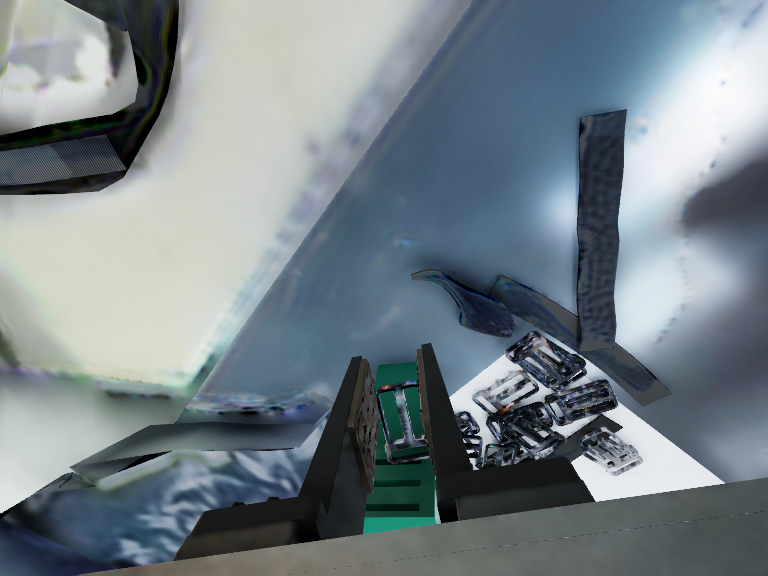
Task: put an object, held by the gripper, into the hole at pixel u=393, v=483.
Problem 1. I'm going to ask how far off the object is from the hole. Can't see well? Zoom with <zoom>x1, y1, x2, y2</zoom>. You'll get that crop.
<zoom>340, 360, 490, 510</zoom>
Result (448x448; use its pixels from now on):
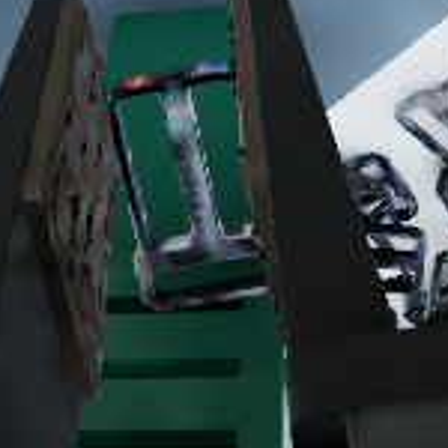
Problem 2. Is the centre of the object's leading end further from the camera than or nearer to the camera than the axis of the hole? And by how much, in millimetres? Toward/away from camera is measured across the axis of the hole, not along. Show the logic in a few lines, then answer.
Leading end at (222, 296), hole at (161, 368)
Gap along the axis ≈ 5.2 mm
Pushed straight in, it lands at (228, 320)
Its miss has a component of 25.1 px further from the camera
Scale that way ≈ 6.22 px/mm
Offset = 25.1 / 6.22 = 4.0 mm
Final answer: further, 4.0 mm
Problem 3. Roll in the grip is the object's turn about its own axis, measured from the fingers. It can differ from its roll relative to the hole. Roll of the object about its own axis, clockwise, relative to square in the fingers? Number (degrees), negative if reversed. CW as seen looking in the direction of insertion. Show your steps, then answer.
Across its leading end, its midline runs from (148, 309) to (296, 283)
Square in the fingers, that would run from (148, 308) to (296, 285)
So it's rolled about 2° anticlockwise
Final answer: -2
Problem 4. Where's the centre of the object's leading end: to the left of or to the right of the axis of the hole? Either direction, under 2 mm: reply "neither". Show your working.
Leading end at (222, 296), hole at (161, 368)
Gap along the axis ≈ 5.2 mm
Pushed straight in, it lands at (228, 320)
Its miss has a component of 77.6 px to the right
Scale that way ≈ 7.12 px/mm
Offset = 77.6 / 7.12 = 10.9 mm
Final answer: right
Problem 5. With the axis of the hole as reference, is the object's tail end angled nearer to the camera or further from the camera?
further
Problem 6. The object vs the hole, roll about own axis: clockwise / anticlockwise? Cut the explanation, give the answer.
anticlockwise
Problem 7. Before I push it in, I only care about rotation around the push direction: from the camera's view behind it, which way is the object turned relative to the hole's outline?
Counterclockwise
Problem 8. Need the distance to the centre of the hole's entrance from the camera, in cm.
18.5 cm
